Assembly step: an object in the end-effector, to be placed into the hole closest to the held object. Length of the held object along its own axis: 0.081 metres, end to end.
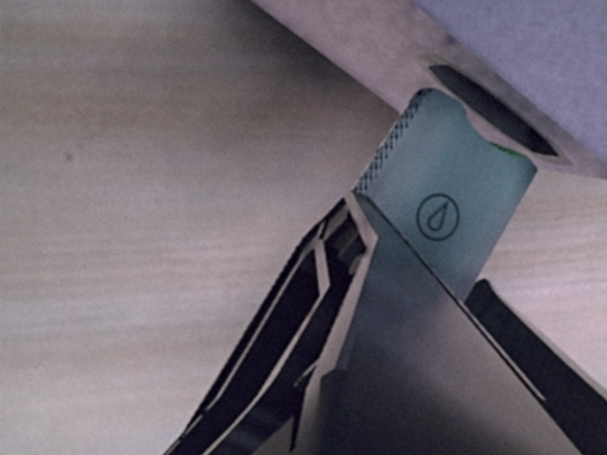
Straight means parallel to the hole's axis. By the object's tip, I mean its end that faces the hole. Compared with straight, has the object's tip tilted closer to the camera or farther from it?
Farther from the camera.

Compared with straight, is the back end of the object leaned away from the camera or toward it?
Toward the camera

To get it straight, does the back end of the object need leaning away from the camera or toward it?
Away from the camera

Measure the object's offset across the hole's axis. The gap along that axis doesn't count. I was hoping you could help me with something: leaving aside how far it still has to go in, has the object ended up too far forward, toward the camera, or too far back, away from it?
back

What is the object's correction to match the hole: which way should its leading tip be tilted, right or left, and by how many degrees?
Right, 2 degrees

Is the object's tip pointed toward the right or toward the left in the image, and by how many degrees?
Toward the left, 2°

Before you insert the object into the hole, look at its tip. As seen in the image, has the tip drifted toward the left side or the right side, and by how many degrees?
The left side, 2 degrees
